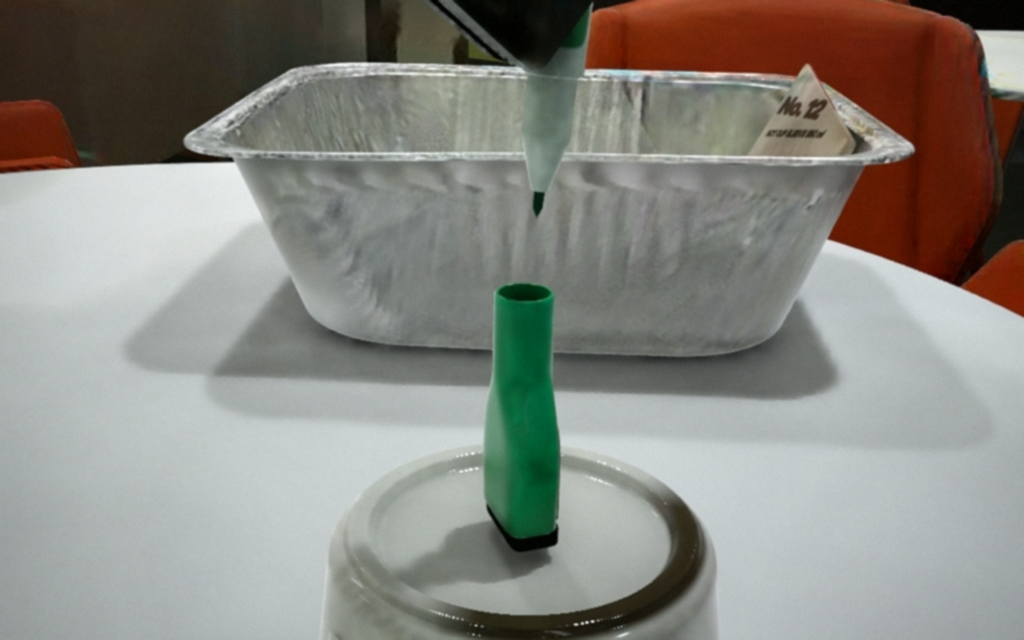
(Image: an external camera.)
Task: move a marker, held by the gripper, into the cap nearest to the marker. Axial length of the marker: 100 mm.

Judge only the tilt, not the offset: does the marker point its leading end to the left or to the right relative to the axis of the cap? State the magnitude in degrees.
5° left
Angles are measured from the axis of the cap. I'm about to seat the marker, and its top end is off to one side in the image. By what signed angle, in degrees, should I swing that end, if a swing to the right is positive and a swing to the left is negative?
-5°
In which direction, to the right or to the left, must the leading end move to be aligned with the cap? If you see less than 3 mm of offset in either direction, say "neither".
neither
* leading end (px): (536, 218)
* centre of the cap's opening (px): (524, 292)
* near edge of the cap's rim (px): (524, 301)
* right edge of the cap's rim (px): (551, 293)
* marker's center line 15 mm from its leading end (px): (546, 132)
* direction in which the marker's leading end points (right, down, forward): [-0.11, 0.94, 0.31]
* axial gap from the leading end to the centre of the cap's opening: 13 mm
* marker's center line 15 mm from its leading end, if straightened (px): (538, 132)
